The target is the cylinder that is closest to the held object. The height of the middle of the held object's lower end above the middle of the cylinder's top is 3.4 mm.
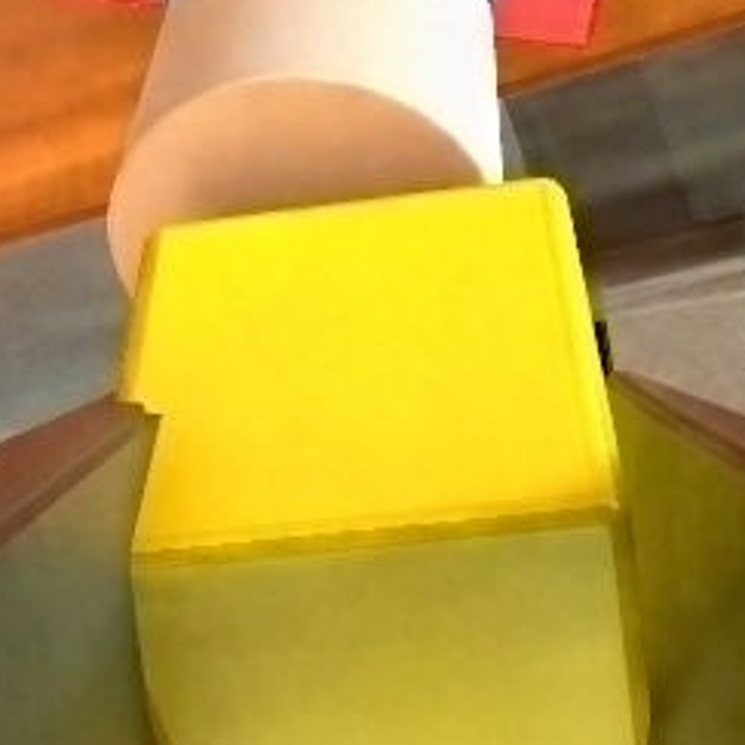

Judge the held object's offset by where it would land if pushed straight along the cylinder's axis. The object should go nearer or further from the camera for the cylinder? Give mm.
Nearer, 7.1 mm.
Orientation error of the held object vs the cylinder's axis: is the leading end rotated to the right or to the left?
left
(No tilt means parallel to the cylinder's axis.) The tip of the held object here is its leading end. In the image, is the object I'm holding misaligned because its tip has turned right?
No
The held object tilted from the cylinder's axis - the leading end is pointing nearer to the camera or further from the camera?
nearer
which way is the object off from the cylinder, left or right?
right
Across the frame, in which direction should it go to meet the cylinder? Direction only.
left
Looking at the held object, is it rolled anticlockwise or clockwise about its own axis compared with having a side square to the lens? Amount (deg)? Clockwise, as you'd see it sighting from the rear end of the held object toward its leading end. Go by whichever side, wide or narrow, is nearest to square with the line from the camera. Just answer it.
anticlockwise, 9°
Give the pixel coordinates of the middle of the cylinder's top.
(306, 247)
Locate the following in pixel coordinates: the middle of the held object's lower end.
(384, 359)
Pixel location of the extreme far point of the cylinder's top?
(297, 394)
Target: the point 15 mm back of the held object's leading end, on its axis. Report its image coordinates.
(385, 524)
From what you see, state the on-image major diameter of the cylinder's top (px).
402 px
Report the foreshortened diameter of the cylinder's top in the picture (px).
314 px
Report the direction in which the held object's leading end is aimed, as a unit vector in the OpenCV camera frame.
[0.00, -0.59, 0.80]
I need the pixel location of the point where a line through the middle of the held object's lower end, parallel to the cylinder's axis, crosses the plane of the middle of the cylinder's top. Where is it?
(385, 328)
